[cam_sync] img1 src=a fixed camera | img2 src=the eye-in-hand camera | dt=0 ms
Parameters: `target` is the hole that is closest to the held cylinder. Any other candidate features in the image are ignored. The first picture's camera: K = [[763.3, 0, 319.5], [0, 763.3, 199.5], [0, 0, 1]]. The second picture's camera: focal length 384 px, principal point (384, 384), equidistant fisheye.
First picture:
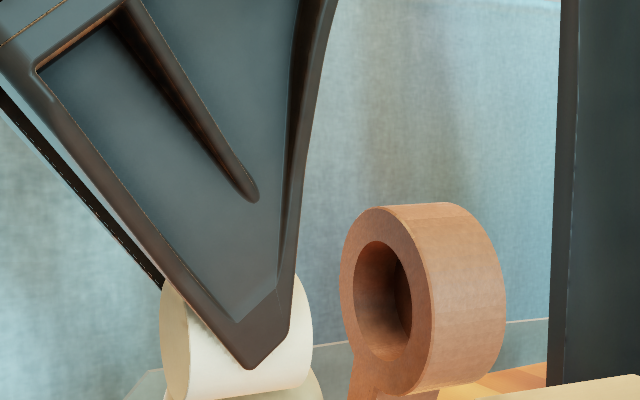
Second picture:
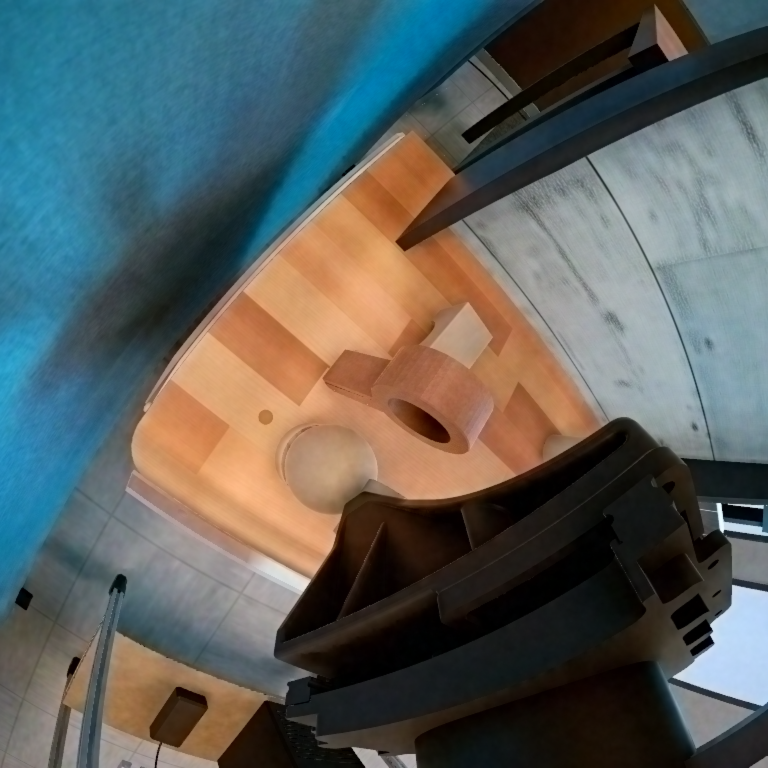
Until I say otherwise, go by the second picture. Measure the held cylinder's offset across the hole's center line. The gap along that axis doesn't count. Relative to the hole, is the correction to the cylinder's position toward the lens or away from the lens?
Toward the lens
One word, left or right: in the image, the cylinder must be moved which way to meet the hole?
left
